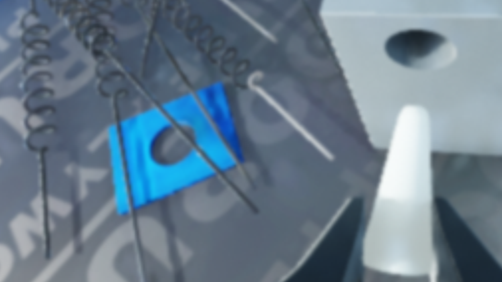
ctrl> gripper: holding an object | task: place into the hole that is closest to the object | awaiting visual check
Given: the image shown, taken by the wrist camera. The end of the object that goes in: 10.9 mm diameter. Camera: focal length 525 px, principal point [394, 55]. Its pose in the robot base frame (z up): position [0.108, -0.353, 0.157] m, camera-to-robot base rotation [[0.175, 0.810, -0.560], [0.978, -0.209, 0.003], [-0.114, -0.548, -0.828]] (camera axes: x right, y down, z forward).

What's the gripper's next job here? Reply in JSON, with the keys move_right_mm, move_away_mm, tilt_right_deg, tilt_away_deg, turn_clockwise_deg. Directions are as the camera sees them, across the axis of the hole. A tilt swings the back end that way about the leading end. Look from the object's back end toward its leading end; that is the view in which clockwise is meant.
{"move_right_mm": -0.3, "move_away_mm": -2.5, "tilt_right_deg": 1, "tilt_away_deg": -22, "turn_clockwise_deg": 0}
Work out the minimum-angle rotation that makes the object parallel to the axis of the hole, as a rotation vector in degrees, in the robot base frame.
[-6, -21, 4]
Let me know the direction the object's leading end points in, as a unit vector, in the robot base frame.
[-0.87, 0.33, 0.38]
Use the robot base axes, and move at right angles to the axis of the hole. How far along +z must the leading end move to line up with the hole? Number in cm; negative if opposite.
0.25
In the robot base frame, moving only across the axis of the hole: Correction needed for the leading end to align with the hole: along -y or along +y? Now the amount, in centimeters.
+y, 0.01 cm
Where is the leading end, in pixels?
[415, 105]
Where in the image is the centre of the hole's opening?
[420, 50]
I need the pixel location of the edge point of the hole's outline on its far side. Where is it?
[418, 69]
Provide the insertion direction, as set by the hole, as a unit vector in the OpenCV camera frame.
[0.12, -0.84, 0.54]
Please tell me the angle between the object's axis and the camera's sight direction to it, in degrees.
85 deg
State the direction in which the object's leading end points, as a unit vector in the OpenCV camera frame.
[0.13, -0.98, 0.18]
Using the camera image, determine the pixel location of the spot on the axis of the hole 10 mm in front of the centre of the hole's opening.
[416, 89]
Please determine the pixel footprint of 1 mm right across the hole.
4.4
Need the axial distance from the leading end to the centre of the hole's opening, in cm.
1.27 cm
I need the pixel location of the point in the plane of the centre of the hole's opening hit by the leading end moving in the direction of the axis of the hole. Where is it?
[420, 57]
